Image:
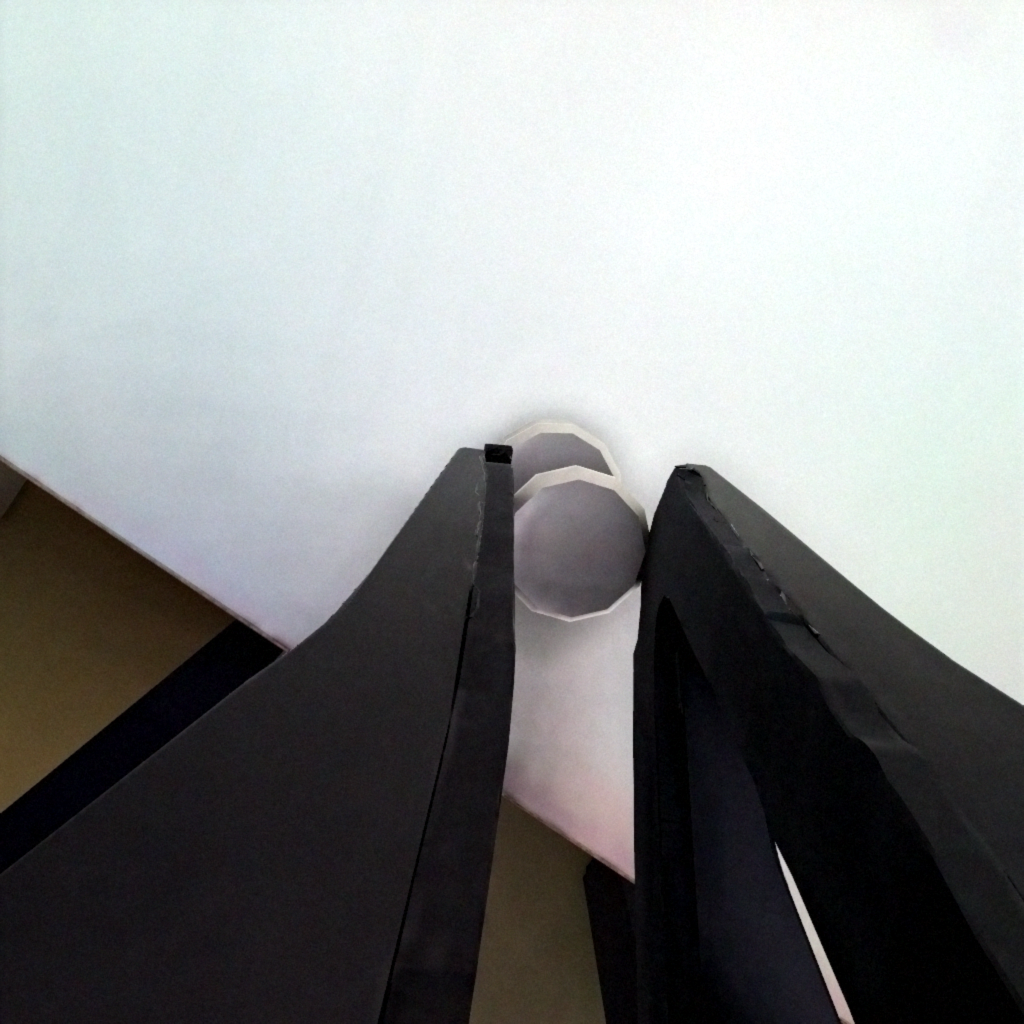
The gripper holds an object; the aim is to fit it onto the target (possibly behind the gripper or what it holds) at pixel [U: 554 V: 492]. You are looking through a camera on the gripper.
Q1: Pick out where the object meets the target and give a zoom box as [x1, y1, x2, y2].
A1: [420, 350, 790, 720]
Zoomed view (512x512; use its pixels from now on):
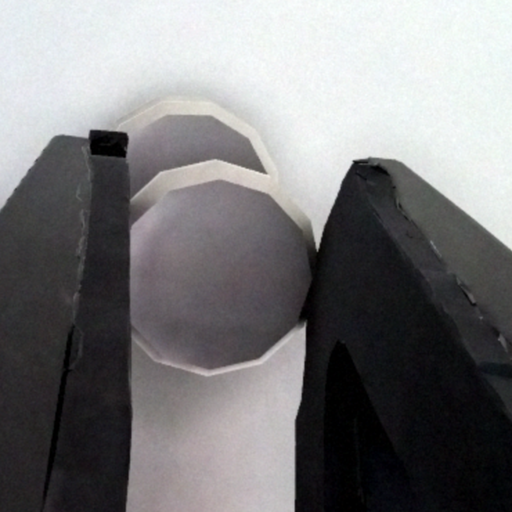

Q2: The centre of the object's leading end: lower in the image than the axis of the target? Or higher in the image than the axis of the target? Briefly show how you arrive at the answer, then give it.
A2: Leading end at (208, 262), target at (186, 197)
Gap along the axis ≈ 9.0 mm
Pushed straight on, it lands at (200, 243)
Its miss has a component of 46.6 px toward the bottom of the picture
Scale that way ≈ 11.61 px/mm
Offset = 46.6 / 11.61 = 4.0 mm
=> lower

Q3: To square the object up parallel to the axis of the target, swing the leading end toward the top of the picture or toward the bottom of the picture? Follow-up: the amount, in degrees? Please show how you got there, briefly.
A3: Leading end at (208, 262)
10 mm back along its center line: (223, 294)
If it were straight, that would be at (220, 288)
The difference has a component of 5.6 px toward the bottom of the picture
At about 14.3 px/mm, that's 5.6 / 14.3 = 0.4 mm
Its tail end leans asin(0.4 / 10) = 2° that way, so its leading end points toward the top of the picture
=> down, 2 degrees

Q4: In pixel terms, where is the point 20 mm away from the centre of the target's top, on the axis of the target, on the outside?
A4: (204, 233)

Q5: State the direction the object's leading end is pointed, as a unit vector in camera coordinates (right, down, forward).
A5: [-0.03, -0.18, 0.98]

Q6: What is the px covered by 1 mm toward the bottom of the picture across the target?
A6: 11.7
